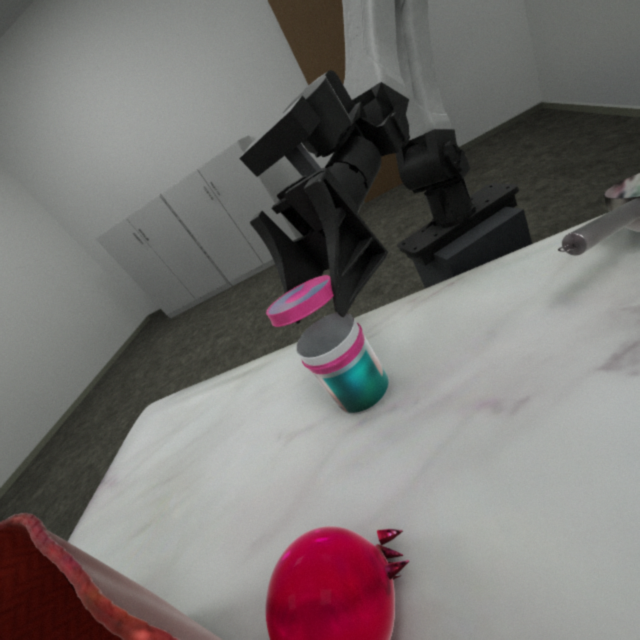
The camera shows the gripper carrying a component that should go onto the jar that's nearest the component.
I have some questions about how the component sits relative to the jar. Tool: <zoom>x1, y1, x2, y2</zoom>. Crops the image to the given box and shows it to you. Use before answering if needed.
<zoom>250, 240, 410, 400</zoom>
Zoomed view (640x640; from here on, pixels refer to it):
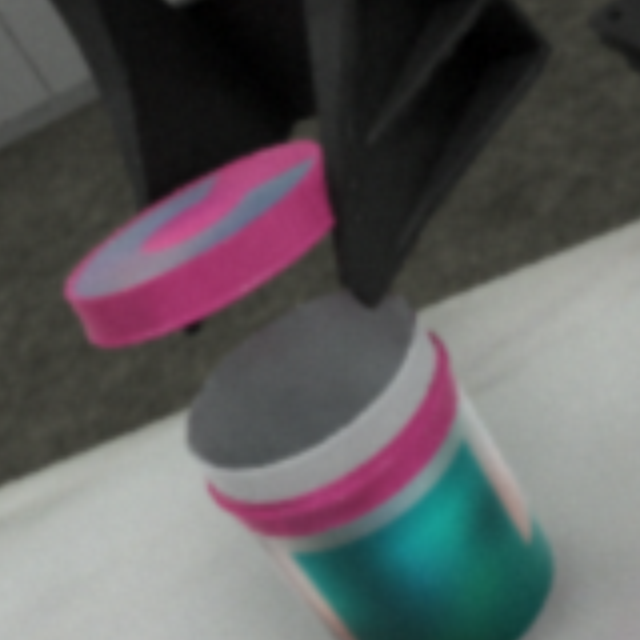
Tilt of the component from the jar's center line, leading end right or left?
Left
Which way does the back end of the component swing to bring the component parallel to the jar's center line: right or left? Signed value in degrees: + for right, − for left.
-3
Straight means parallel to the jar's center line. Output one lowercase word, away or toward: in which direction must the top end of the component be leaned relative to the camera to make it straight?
toward
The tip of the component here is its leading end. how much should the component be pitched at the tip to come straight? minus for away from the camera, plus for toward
-9°
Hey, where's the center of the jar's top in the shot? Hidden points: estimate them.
[297, 376]
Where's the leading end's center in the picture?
[217, 261]
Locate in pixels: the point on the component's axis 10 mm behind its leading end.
[197, 227]
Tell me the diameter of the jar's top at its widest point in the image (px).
266 px
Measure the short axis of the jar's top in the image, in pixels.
133 px
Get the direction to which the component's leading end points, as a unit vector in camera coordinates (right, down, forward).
[0.48, 0.82, 0.32]
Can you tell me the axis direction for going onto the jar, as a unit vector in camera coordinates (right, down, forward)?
[0.49, 0.74, 0.46]
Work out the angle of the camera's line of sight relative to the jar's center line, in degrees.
60°
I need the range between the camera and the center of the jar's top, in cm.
35.8 cm
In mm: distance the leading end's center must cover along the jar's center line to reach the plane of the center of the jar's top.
39 mm
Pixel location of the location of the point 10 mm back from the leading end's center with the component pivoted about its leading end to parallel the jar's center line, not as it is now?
[196, 230]
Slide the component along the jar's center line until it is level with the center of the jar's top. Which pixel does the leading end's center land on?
[295, 376]
